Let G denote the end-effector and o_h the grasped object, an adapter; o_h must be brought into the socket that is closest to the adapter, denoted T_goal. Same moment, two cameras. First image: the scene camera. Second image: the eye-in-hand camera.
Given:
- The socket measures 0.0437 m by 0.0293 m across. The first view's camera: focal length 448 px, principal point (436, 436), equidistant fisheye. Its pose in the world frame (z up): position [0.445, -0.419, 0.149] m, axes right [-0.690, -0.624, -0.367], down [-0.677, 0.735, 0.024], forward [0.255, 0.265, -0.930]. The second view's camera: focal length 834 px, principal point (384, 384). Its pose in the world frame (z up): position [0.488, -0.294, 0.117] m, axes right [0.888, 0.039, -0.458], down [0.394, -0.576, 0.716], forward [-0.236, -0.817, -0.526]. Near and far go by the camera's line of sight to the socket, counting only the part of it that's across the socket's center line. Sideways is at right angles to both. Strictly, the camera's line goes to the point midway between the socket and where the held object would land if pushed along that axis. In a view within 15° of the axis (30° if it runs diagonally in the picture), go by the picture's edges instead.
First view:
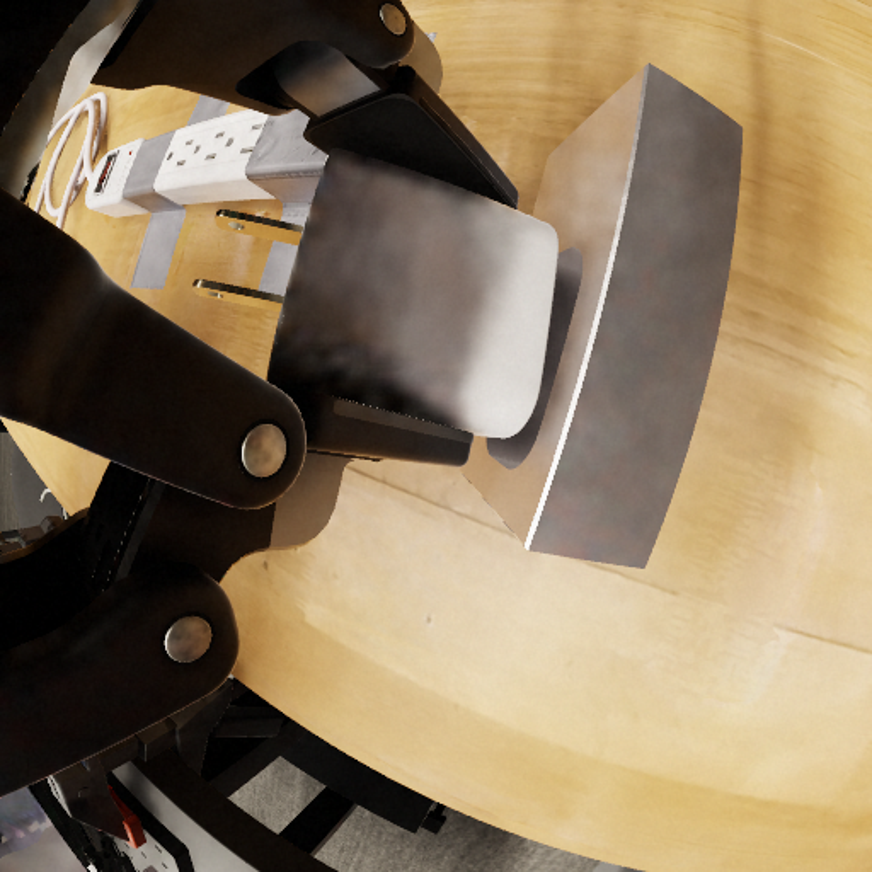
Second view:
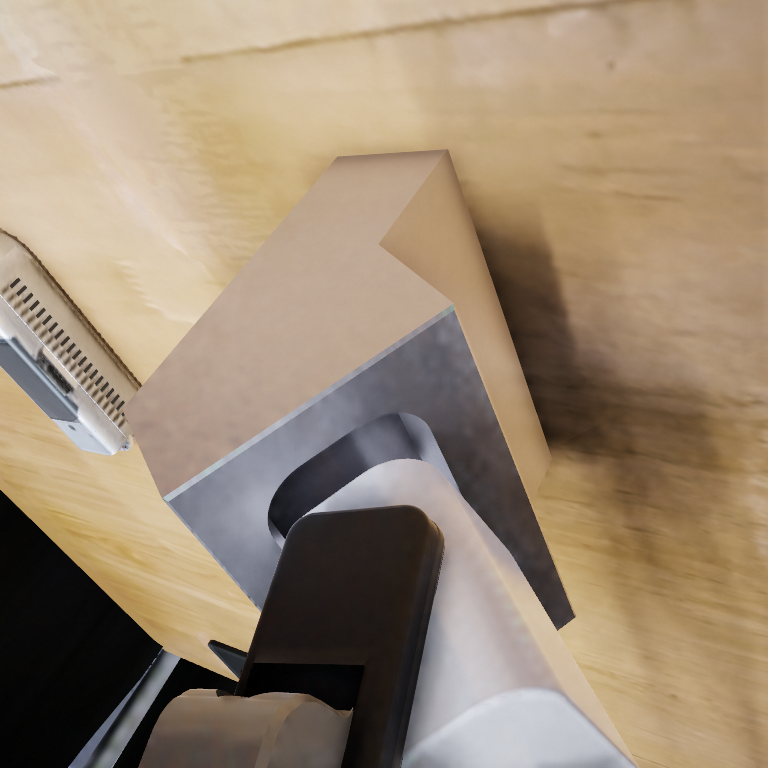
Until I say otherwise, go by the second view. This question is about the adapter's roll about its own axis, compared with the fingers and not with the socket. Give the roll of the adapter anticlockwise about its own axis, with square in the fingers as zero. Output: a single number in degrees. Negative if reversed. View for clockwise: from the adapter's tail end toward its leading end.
1

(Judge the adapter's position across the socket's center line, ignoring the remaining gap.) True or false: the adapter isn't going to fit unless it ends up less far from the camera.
True

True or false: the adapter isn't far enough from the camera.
False

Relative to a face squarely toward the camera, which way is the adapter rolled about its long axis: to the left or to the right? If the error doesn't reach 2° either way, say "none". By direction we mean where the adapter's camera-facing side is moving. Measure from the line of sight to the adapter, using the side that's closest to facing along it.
Left

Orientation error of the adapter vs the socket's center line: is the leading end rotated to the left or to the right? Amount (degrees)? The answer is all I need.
Right, 10°

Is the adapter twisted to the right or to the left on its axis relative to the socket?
Left

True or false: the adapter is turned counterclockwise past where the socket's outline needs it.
True

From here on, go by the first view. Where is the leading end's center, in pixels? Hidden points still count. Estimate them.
(510, 330)

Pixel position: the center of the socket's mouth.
(529, 355)

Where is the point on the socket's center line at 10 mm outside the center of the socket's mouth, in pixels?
(482, 339)

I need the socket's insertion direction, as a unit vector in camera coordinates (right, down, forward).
[0.95, 0.25, 0.20]

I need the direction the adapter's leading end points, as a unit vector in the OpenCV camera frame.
[0.92, 0.18, 0.36]

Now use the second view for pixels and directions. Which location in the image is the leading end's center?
(405, 560)

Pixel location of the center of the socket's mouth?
(381, 530)

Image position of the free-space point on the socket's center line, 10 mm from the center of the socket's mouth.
(411, 569)

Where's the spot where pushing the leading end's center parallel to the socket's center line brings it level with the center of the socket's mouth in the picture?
(391, 541)

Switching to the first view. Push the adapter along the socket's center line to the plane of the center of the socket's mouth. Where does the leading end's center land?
(533, 338)
